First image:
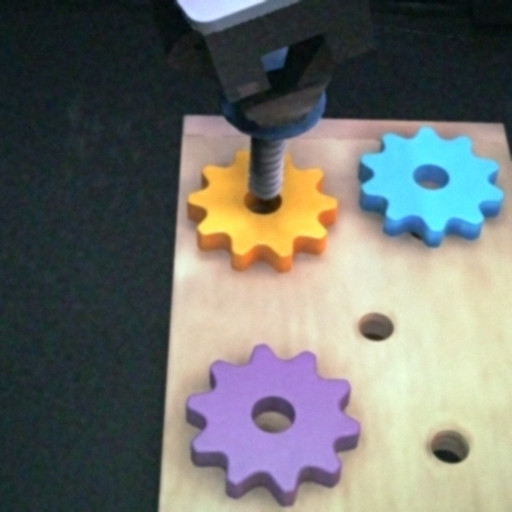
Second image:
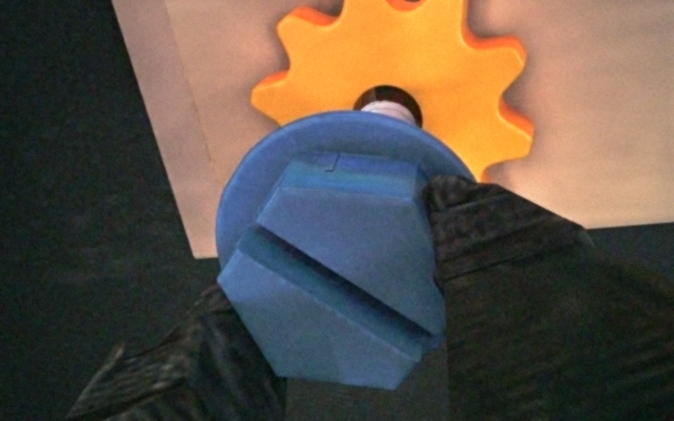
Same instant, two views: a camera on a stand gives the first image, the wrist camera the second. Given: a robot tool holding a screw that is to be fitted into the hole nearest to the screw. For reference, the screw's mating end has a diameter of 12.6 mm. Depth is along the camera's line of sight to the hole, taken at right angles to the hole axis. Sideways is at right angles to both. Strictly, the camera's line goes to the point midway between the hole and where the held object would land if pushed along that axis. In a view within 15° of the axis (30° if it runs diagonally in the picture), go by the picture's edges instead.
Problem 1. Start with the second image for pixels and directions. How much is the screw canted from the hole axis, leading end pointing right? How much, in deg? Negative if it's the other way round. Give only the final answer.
-5

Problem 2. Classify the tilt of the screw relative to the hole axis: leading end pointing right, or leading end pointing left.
left

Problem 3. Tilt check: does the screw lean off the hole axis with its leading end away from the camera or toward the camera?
away

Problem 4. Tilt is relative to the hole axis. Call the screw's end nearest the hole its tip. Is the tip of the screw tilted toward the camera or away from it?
away

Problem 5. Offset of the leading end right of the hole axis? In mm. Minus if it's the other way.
0.2

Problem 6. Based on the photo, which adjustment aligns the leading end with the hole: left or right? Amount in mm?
left, 0.2 mm
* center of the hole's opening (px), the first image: [262, 200]
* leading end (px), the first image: [263, 188]
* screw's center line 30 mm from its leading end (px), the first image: [268, 132]
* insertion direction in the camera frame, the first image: [-0.03, 0.66, 0.75]
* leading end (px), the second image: [381, 130]
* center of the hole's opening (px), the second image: [386, 120]
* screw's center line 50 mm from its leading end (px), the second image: [346, 258]
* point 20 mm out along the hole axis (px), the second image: [363, 159]
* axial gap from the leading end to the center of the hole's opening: 6.3 mm
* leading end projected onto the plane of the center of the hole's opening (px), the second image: [388, 119]
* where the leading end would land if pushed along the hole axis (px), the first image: [263, 201]
